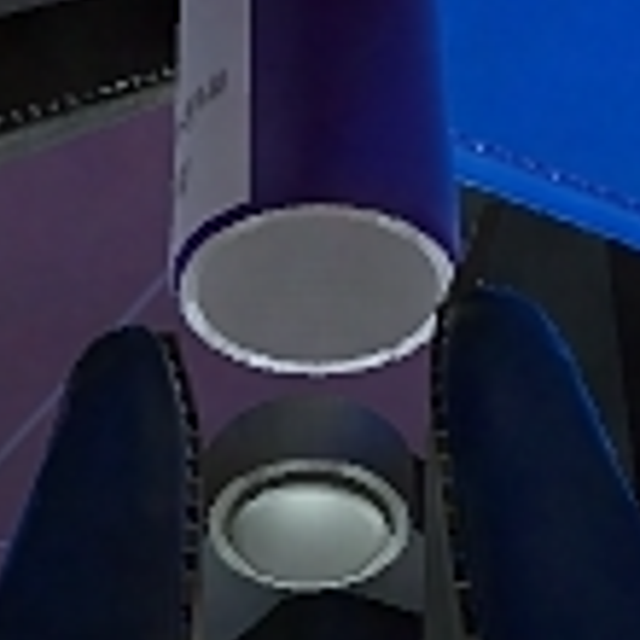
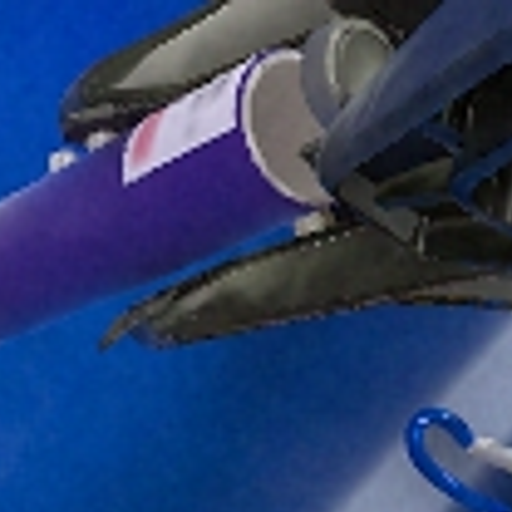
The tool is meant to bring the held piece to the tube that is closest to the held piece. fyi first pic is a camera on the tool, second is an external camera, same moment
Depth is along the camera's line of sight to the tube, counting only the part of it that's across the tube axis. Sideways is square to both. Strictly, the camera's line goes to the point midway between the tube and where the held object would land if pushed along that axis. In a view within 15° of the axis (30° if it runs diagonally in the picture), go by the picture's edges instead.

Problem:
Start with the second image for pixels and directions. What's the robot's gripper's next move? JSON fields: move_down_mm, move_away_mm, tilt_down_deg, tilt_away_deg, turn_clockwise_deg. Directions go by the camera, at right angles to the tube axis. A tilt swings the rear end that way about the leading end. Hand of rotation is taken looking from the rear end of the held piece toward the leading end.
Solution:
{"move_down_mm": 1.6, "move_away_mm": 0.7, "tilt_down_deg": -5, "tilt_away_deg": -4, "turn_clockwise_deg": 0}
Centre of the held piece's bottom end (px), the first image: (308, 459)
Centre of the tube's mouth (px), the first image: (318, 290)
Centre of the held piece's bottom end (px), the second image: (338, 85)
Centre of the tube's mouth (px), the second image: (302, 128)
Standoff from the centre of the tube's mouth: 6.7 mm
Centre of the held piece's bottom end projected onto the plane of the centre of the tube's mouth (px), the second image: (287, 113)
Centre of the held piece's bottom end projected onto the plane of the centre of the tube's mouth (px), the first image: (307, 312)
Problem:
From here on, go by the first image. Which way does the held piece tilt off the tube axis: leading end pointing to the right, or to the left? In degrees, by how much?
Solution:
Left, 1°
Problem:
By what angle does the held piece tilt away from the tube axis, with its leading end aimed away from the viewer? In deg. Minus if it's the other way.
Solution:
+6
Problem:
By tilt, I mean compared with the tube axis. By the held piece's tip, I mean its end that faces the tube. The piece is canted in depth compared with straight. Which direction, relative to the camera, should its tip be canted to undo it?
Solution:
Toward the camera
